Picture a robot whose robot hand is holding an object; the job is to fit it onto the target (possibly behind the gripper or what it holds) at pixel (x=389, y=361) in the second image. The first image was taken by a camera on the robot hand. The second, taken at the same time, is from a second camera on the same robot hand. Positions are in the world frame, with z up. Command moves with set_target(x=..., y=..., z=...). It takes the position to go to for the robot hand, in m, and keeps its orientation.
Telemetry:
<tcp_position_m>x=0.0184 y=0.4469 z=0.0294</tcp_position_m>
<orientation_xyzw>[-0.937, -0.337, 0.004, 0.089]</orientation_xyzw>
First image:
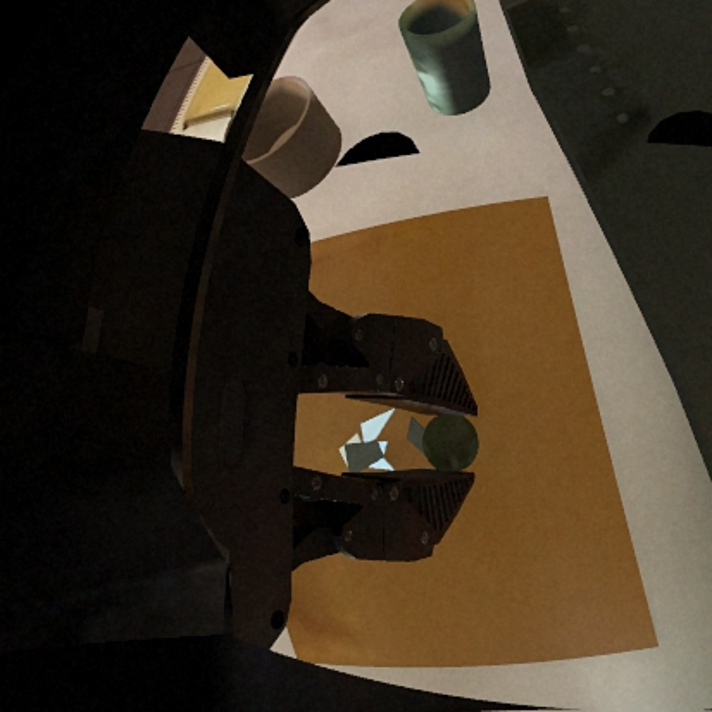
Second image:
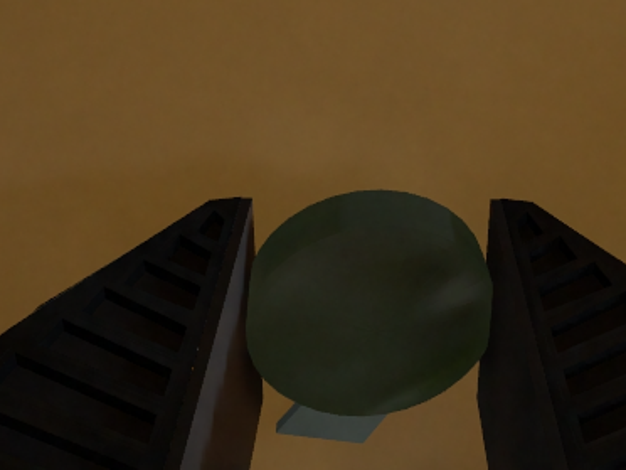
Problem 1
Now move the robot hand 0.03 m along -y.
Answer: set_target(x=0.0184, y=0.4169, z=0.0294)

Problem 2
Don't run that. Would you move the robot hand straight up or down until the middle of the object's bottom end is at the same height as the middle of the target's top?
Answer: set_target(x=0.0184, y=0.4469, z=0.0216)

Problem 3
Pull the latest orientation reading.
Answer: [-0.937, -0.337, 0.004, 0.089]
